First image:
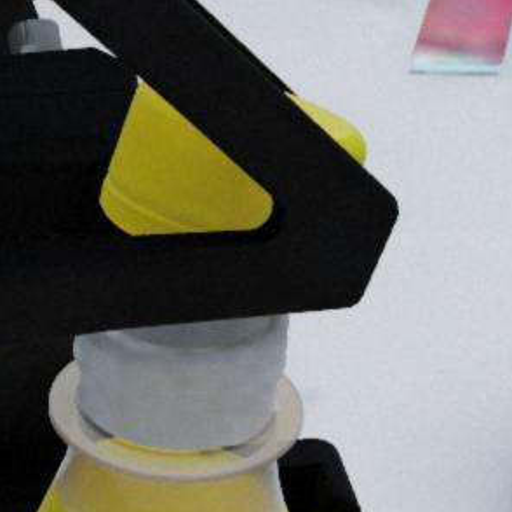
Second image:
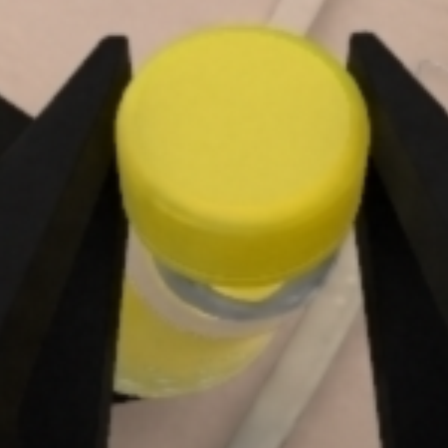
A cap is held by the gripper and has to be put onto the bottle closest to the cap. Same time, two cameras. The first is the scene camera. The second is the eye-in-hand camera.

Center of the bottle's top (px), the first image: (183, 299)
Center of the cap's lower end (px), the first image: (217, 238)
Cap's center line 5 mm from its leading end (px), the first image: (228, 201)
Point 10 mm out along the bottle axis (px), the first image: (187, 230)
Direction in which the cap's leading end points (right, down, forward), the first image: [-0.28, 0.93, 0.21]
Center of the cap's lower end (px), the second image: (241, 185)
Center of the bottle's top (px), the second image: (254, 226)
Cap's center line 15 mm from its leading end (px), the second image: (242, 127)
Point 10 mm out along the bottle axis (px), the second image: (273, 214)
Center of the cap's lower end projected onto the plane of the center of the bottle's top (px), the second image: (230, 194)
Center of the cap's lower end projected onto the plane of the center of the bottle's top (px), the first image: (214, 283)
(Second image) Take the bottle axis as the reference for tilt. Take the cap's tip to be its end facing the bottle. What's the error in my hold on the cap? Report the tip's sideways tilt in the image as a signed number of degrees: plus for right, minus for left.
12°
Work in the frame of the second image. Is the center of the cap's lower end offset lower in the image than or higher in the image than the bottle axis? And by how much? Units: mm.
Higher, 4.7 mm
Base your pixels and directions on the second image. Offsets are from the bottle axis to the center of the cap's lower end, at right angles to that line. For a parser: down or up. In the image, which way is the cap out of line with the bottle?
up
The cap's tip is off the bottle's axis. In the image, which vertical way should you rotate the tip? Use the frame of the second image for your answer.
Up
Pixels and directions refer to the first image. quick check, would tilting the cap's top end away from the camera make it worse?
yes
